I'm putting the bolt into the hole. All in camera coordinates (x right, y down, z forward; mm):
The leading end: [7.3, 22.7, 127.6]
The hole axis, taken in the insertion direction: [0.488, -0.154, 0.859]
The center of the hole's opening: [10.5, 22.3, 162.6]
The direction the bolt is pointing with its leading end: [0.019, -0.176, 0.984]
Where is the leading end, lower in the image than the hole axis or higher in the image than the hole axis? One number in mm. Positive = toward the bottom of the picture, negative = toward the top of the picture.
-6

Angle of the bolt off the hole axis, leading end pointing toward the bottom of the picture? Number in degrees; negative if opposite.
0

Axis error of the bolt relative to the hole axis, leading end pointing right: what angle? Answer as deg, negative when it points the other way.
-28

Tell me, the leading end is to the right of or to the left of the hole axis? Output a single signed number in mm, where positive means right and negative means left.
+14
